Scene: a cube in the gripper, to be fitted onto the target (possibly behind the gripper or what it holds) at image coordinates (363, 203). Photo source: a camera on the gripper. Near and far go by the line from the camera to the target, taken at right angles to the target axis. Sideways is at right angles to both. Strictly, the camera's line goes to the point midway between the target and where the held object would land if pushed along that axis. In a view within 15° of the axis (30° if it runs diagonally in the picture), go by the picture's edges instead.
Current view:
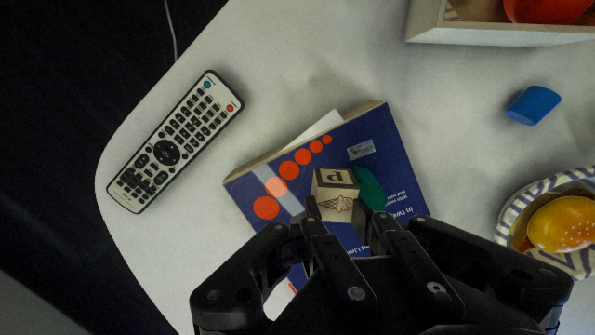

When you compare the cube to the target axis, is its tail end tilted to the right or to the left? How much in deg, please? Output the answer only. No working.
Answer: right, 2°
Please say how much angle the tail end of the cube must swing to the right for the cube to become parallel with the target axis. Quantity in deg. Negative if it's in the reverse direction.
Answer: -2
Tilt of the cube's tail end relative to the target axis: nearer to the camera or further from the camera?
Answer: further
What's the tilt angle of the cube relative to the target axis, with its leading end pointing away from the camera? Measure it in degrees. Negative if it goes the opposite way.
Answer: -8
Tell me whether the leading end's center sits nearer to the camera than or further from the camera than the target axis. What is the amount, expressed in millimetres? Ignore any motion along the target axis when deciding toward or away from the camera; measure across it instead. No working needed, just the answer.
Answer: nearer, 27.8 mm
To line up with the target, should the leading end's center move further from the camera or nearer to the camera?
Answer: further
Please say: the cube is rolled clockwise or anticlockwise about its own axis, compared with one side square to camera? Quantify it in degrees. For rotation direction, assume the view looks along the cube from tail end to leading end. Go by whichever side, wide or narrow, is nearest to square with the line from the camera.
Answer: clockwise, 22°
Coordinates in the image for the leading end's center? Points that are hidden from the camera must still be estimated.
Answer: (329, 184)
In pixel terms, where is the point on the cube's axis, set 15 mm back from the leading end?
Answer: (332, 194)
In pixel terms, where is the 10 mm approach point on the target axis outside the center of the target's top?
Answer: (366, 209)
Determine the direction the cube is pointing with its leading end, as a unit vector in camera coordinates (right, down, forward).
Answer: [-0.02, -0.45, 0.89]
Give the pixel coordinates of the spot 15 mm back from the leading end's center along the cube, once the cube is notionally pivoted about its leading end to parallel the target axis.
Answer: (331, 192)
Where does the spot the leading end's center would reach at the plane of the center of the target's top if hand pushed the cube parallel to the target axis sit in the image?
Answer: (329, 182)
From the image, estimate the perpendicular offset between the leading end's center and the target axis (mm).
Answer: 35.1 mm
